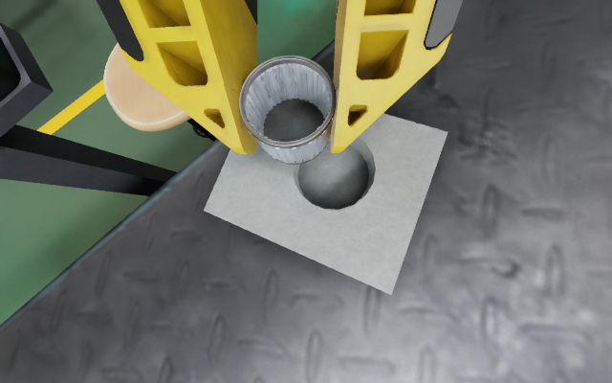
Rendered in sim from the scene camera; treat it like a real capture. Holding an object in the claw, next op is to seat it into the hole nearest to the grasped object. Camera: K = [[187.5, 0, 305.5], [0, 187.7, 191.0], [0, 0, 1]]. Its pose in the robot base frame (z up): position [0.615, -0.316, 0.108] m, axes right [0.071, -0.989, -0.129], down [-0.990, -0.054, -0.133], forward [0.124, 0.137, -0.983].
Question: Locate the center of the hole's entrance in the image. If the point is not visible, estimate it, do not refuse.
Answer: (333, 168)

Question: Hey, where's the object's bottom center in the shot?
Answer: (294, 130)

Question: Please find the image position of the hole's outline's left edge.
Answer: (293, 178)

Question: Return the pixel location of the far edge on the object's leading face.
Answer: (287, 98)

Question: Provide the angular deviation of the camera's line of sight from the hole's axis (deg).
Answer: 15°

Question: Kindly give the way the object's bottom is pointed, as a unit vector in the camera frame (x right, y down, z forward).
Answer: [0.06, 0.13, 0.99]

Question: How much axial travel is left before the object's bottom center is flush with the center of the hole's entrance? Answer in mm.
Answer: Unclear from nearly end-on: roughly 0 to 9 mm. A look from the side would help.

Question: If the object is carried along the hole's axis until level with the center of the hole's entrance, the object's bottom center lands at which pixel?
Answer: (296, 134)

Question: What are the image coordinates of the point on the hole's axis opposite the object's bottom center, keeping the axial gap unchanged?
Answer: (333, 165)

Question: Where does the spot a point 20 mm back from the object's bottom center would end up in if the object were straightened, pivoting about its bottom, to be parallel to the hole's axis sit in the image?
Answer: (283, 103)

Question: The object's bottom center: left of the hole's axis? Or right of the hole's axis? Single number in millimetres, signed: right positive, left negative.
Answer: -12.3

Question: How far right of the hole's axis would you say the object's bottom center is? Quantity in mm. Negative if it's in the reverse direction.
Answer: -12.3

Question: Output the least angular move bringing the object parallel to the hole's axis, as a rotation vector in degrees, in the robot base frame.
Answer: [-4, 0, 0]

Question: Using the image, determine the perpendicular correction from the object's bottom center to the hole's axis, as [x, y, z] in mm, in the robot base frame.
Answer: [-15.5, -17.6, 0.0]

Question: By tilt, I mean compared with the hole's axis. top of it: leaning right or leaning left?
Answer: right

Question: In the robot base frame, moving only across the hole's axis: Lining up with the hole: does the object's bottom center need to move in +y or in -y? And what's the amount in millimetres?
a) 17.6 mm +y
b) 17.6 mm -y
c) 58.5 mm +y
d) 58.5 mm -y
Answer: b

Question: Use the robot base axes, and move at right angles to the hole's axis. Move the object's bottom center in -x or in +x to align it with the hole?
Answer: -x

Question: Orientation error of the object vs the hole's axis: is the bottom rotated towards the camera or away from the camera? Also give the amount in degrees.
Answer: Away, 1°

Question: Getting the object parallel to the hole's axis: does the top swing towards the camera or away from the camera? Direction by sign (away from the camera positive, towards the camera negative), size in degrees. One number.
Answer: 1

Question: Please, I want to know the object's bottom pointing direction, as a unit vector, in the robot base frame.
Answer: [0.00, 0.07, -1.00]

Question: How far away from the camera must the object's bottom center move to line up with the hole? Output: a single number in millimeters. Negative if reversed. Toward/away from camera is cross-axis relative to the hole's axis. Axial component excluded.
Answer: -20.0
